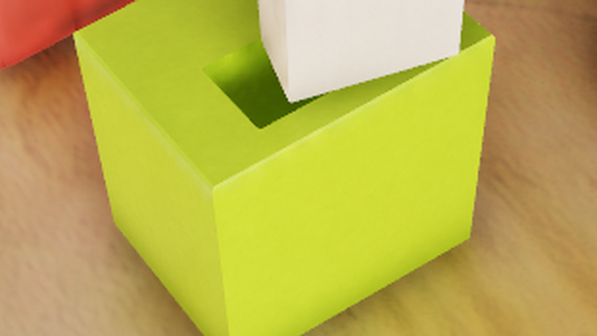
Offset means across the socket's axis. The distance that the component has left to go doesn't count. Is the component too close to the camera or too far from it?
Too far
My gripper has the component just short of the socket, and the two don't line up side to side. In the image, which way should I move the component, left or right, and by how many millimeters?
Left, 7 mm
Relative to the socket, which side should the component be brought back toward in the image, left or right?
Left
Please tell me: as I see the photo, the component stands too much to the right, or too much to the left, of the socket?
Too much to the right
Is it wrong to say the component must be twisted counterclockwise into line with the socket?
No
